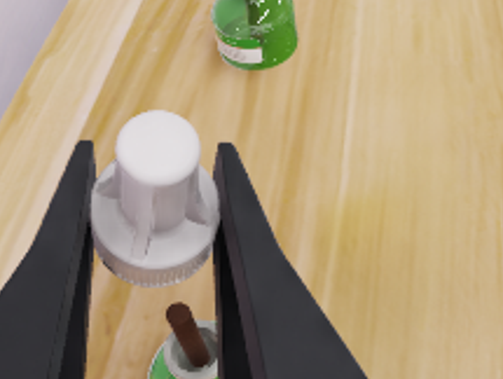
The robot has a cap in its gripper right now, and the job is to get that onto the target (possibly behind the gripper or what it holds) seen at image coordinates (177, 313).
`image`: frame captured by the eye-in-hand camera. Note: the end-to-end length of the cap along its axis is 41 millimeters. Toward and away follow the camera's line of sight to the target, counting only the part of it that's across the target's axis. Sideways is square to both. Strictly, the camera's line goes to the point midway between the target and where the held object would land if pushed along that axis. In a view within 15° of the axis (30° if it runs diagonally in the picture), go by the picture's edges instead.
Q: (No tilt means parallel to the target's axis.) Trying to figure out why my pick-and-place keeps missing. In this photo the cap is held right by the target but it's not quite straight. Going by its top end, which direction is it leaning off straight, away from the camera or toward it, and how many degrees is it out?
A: Toward the camera, 18°
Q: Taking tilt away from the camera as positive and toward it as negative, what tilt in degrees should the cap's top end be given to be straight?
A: +18°
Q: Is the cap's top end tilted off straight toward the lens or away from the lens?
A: Toward the lens, 18 degrees.
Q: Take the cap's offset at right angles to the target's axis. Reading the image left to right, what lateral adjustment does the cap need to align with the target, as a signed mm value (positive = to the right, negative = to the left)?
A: -3.7 mm
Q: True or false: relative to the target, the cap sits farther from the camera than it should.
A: True
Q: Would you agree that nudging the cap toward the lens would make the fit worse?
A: No
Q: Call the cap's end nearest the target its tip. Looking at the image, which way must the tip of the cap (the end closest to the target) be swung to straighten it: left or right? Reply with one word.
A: right
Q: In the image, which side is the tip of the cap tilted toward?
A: Left
